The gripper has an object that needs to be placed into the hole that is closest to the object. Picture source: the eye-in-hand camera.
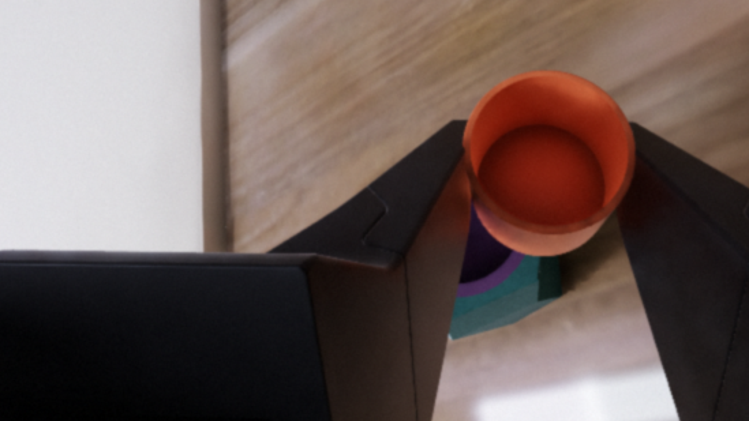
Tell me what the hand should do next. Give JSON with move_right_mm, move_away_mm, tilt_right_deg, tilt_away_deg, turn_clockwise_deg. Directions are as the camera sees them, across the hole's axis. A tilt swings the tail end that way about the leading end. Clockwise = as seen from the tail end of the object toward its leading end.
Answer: {"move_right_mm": -19.5, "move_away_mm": 7.7, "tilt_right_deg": -1, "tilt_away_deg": 9, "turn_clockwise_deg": 0}
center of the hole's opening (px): [459, 221]
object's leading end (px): [539, 186]
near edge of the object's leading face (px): [550, 257]
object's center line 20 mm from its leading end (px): [546, 155]
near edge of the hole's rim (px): [464, 283]
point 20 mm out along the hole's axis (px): [451, 190]
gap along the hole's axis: 34.1 mm
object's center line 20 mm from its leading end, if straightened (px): [542, 139]
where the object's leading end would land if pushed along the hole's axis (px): [537, 241]
